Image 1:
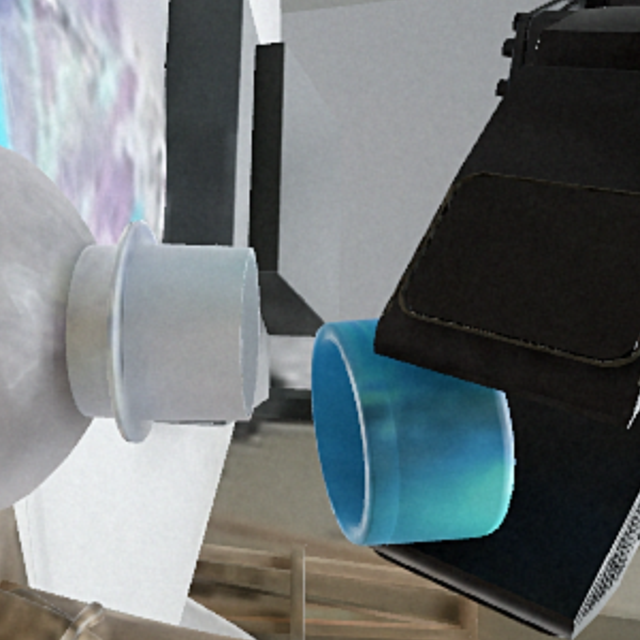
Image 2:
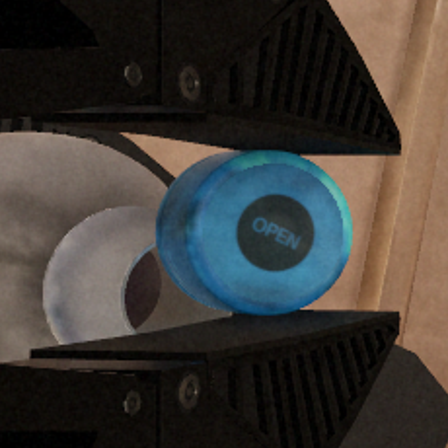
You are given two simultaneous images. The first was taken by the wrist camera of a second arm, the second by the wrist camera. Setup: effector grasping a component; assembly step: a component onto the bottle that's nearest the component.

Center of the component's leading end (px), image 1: (336,432)
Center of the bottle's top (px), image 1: (250,334)
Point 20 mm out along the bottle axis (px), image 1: (407,338)
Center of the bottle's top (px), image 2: (179,294)
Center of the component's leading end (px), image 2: (241,231)
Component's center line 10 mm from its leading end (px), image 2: (261,232)
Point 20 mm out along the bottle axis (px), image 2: (244,302)
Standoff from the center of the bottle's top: 11.6 mm
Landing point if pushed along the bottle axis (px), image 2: (204,228)
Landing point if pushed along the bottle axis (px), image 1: (250,426)
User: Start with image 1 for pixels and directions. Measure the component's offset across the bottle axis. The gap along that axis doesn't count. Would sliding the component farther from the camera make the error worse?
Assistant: Yes
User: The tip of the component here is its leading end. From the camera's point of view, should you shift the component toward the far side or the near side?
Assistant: The near side
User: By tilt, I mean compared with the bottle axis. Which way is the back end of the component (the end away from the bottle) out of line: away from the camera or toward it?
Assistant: Away from the camera
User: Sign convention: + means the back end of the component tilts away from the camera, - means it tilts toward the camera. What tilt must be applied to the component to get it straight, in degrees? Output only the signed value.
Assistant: -13.5
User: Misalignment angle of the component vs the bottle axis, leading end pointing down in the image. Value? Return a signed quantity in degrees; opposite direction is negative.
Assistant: 7.8
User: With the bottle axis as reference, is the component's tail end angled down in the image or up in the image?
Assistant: Up
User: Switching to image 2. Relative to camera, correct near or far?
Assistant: Near
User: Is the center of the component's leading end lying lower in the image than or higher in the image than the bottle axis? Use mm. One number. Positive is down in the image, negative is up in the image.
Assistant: -13.3
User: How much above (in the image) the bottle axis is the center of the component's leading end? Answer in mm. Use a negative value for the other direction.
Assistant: 13.3
